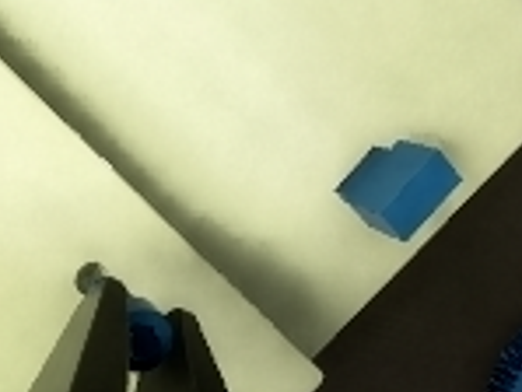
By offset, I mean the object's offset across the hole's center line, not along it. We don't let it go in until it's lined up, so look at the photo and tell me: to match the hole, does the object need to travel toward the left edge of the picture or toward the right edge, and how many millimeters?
Toward the right edge, 1.9 mm

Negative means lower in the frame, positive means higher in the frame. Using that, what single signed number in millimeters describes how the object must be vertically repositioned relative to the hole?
-3.7 mm

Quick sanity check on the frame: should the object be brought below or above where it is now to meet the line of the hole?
Below
